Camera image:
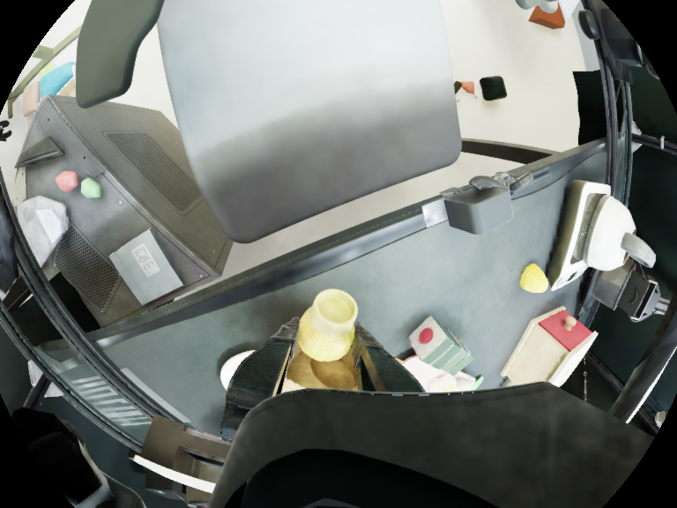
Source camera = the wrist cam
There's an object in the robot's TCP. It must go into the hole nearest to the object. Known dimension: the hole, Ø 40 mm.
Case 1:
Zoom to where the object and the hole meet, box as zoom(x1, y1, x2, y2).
zoom(210, 260, 390, 440)
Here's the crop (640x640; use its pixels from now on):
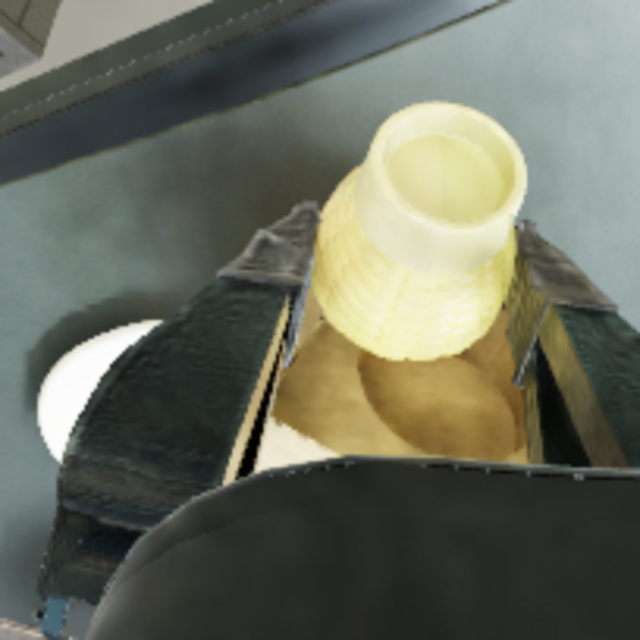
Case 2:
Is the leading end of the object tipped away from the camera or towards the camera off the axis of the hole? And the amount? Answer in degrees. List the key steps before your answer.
If it were straight, the object would be seen about 39° from end-on
It's seen about 30° from end-on
Its back end leans 39 - 30 = 9° towards the camera, so its leading end points away from the camera
Answer: Away, 9°
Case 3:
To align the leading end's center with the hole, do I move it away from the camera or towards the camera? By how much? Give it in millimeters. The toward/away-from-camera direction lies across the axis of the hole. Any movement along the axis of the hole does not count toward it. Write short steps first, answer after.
Leading end at (405, 274), hole at (458, 372)
Gap along the axis ≈ 11.0 mm
Pushed straight in, it lands at (392, 305)
Its miss has a component of 33.1 px away from the camera
Scale that way ≈ 4.0 px/mm
Offset = 33.1 / 4.0 = 8.3 mm
Answer: Towards, 8.3 mm
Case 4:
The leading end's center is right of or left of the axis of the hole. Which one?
Left
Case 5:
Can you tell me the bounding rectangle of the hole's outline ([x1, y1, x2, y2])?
[357, 291, 554, 462]
